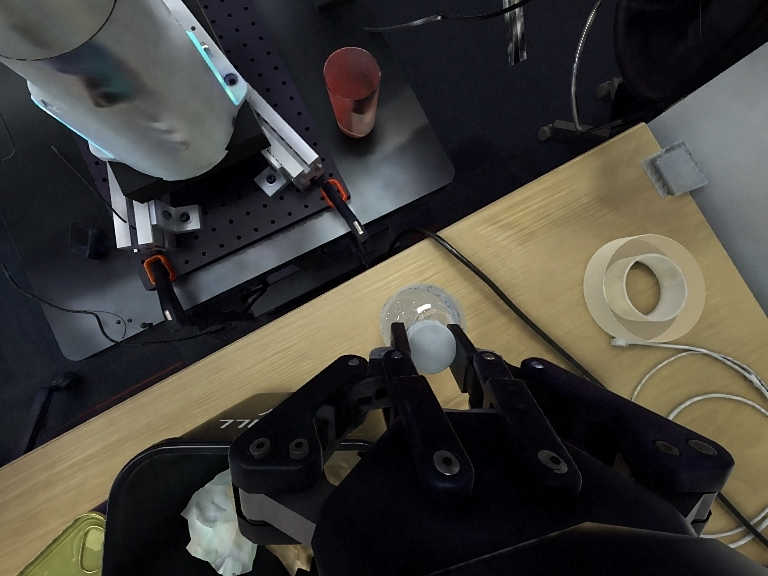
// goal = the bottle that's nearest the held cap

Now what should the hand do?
Tilt the held cap's rear end 4° up in the image, pivoting on its leading end. Move the held cap 8 mm right and 8 mm up in the image. Then guide it straight on.
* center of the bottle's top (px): (436, 328)
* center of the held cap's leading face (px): (426, 344)
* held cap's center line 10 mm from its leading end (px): (430, 347)
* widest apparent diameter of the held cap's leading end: 51 px
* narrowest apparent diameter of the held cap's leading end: 50 px
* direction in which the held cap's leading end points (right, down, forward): [-0.04, 0.00, 1.00]
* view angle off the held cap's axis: 15°
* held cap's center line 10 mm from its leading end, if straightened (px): (430, 346)
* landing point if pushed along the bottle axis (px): (424, 342)
